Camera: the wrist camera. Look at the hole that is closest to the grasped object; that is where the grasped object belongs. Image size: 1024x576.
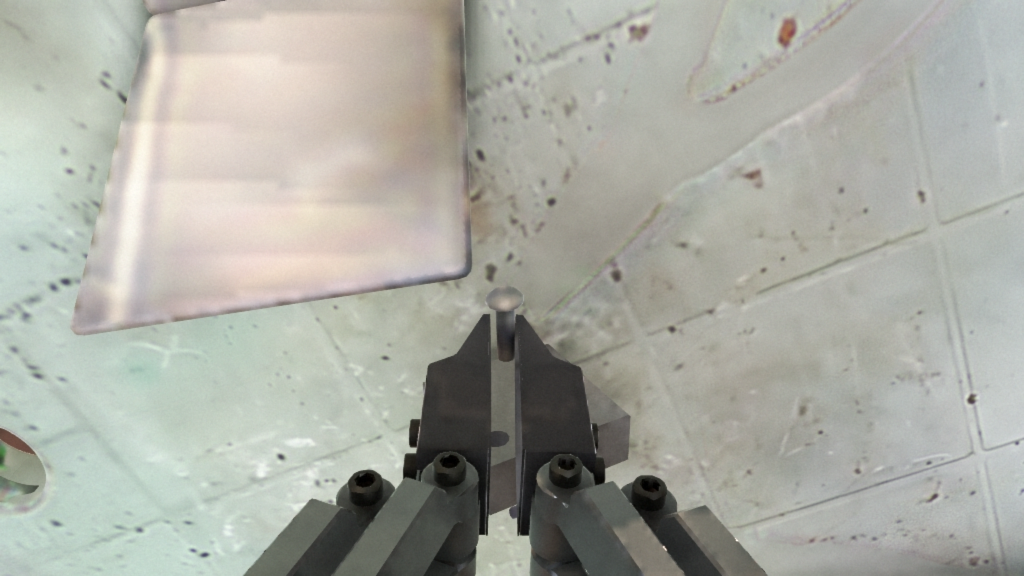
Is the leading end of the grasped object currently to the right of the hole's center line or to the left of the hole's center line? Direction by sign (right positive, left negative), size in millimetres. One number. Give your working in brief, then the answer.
Leading end at [506, 356], hole at [496, 438]
Gap along the axis ≈ 27.4 mm
Pushed straight in, it lands at [509, 441]
Its miss has a component of 13.2 px right
Scale that way ≈ 3.68 px/mm
Offset = 13.2 / 3.68 = 3.6 mm
So: 3.6
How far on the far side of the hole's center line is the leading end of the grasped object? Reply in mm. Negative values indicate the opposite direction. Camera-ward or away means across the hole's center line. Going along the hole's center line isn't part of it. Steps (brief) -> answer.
Leading end at [506, 356], hole at [496, 438]
Gap along the axis ≈ 27.4 mm
Pushed straight in, it lands at [509, 441]
Its miss has a component of 3.8 px to the near side
Scale that way ≈ 2.35 px/mm
Offset = 3.8 / 2.35 = 1.6 mm
So: -1.6
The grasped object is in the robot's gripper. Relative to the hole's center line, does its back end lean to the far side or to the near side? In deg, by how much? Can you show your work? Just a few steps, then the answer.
If it were straight, the grasped object would be seen about 58° from end-on
It's seen about 49° from end-on
Its back end leans 58 - 49 = 9° to the near side, so its leading end points to the far side
So: 9 degrees to the near side
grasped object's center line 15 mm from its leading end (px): [505, 309]
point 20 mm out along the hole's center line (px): [493, 377]
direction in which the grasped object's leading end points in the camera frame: [0.02, 0.81, 0.58]
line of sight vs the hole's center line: 51 degrees
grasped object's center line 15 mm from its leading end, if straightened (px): [504, 304]
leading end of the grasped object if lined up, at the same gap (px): [492, 353]
